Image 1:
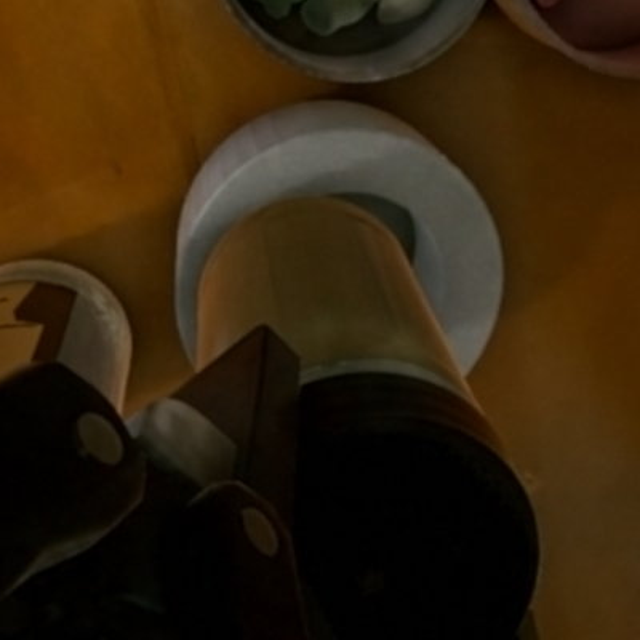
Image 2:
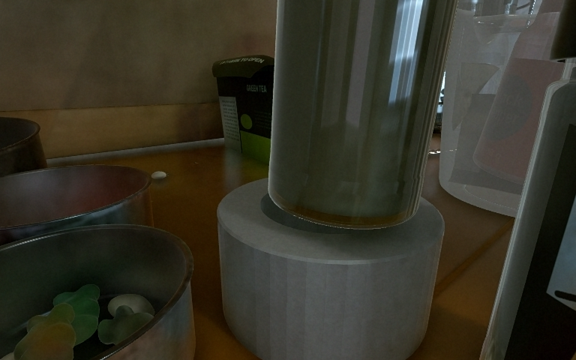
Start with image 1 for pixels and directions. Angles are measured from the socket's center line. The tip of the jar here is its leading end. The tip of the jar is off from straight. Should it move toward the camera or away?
away
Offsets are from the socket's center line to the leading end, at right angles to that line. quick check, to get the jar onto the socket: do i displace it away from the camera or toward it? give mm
away from the camera, 5.0 mm
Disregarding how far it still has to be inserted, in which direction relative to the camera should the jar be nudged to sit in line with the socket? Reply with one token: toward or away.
away
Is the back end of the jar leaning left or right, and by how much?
Left, 2°
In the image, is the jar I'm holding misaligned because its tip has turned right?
Yes
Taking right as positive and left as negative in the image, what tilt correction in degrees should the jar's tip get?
-2°
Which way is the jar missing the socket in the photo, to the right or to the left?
It's missing it to the left.
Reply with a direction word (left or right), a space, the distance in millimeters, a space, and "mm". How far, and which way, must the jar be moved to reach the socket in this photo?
right 8.0 mm
